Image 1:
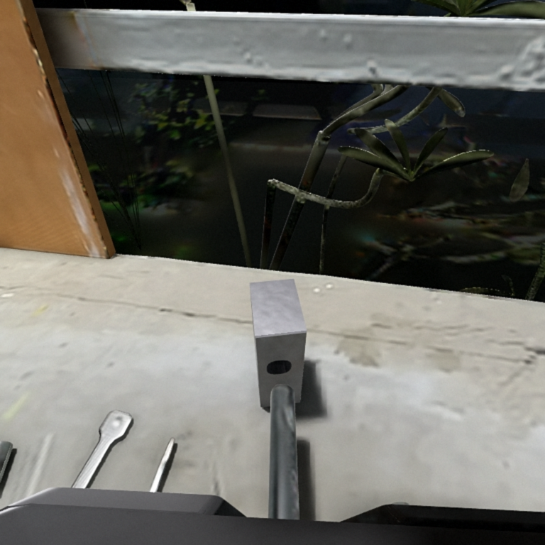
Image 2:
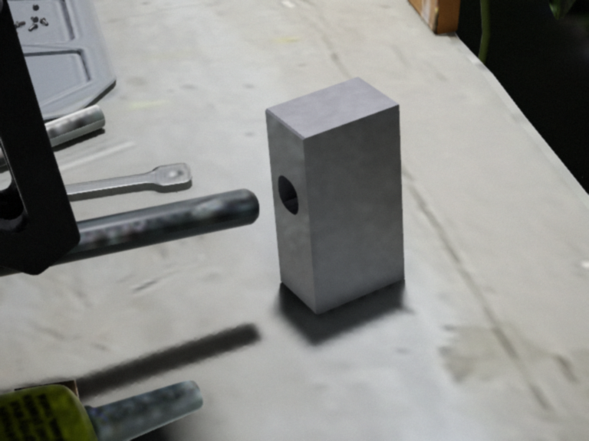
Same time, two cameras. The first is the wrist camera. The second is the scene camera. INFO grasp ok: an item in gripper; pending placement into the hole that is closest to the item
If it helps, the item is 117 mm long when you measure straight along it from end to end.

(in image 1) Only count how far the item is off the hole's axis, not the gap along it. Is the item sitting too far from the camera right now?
No

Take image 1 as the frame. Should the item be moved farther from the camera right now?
Yes

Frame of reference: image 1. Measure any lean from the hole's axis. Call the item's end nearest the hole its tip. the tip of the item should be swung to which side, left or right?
left

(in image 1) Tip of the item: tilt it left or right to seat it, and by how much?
Left by 8°

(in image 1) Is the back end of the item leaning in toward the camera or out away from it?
toward

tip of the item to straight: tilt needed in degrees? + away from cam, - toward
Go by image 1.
-6°

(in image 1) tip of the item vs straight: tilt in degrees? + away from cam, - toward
+6°
